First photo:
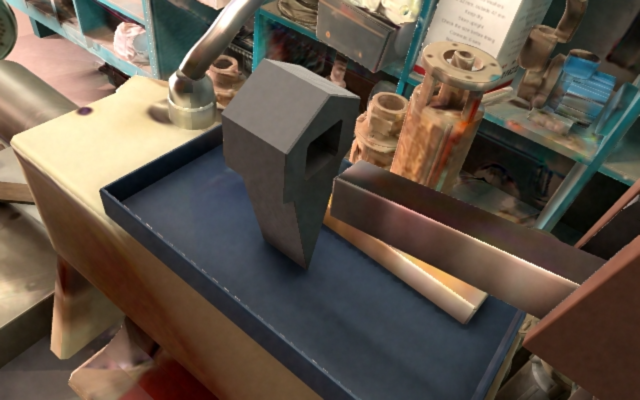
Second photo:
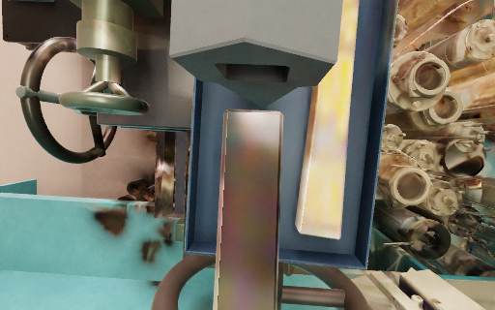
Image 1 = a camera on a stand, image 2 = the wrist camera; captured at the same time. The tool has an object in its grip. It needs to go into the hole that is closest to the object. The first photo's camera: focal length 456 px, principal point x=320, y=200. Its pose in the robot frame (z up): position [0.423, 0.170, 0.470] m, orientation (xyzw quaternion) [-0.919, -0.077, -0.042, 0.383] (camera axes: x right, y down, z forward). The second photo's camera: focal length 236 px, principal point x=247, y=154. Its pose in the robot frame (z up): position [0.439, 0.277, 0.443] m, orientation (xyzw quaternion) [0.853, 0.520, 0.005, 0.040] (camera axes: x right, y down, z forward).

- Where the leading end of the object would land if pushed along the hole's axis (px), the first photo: x=319, y=171

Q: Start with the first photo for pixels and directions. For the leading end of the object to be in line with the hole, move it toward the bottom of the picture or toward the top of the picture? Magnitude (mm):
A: 7 mm up

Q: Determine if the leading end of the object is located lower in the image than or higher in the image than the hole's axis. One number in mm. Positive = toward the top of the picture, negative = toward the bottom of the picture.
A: -7

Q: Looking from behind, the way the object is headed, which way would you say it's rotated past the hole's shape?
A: Clockwise.

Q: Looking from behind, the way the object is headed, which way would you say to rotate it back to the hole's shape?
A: Counterclockwise.
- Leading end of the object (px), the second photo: x=251, y=114
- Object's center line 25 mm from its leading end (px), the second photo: x=247, y=197
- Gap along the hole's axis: 10 mm
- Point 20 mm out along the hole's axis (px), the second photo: x=248, y=149
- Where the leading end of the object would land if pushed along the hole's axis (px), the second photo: x=254, y=82
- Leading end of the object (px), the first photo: x=343, y=186

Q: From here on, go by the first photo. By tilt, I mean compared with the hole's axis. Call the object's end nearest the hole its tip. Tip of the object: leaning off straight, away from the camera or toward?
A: Away

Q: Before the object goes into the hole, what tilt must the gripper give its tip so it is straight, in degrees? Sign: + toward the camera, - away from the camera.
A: +5°
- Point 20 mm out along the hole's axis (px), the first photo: x=375, y=181

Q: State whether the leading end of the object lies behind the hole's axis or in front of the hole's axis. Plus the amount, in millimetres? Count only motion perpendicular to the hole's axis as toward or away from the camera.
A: 6 mm behind

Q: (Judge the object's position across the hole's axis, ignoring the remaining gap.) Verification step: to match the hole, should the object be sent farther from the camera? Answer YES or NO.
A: NO

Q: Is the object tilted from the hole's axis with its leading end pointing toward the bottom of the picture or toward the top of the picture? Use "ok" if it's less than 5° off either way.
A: Down

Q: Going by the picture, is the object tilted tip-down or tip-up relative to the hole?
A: tip-down
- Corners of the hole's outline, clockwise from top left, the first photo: x=307, y=144, x=343, y=117, x=337, y=155, x=303, y=182
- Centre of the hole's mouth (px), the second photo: x=254, y=74
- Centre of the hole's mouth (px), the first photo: x=323, y=150
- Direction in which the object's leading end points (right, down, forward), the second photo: [0.05, -1.00, 0.07]
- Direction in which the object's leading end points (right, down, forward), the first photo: [-0.81, -0.39, 0.44]

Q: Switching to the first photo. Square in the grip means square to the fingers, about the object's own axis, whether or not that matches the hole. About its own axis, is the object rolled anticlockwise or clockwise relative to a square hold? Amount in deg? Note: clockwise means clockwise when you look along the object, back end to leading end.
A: 5° clockwise
